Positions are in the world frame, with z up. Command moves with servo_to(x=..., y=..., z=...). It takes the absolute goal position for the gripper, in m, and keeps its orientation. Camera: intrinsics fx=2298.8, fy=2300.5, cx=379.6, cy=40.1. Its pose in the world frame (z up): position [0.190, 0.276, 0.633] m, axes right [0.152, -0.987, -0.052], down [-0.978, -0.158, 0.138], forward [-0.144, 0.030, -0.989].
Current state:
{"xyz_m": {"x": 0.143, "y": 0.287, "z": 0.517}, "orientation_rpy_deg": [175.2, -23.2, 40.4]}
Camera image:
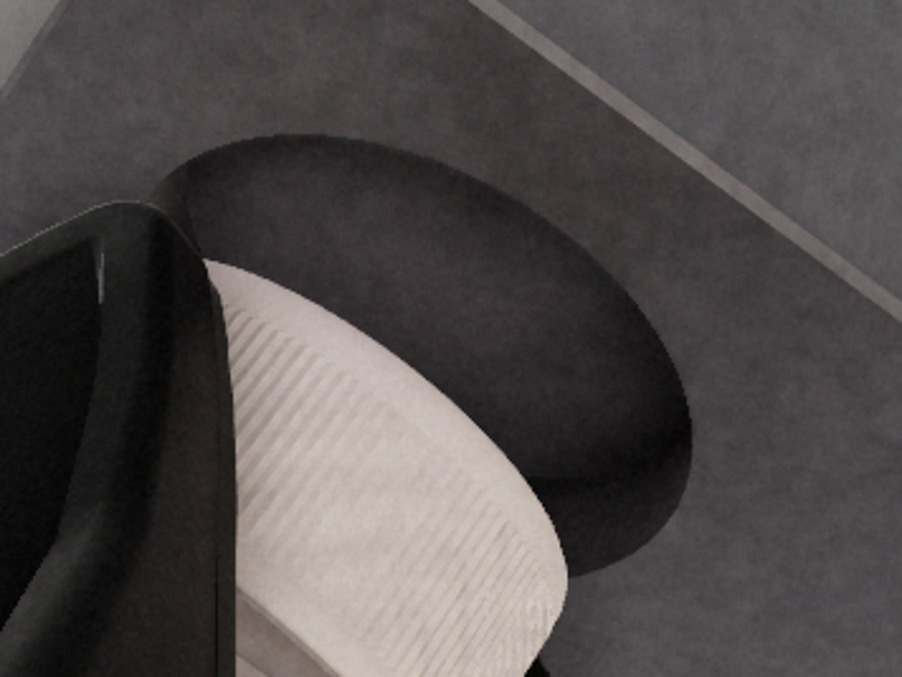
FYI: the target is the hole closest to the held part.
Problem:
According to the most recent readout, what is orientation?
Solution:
[175.2, -23.2, 40.4]
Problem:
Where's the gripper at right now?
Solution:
{"x": 0.143, "y": 0.287, "z": 0.517}
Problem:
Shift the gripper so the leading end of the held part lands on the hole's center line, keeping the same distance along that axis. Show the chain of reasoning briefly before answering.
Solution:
Now at {"x": 0.143, "y": 0.287, "z": 0.517}
Move by {"x": -0.001, "y": -0.001, "z": -0.001}
x: 0.143 - 0.001 = 0.142
y: 0.287 - 0.001 = 0.286
z: 0.517 - 0.001 = 0.516
Answer: servo_to(x=0.142, y=0.286, z=0.516)
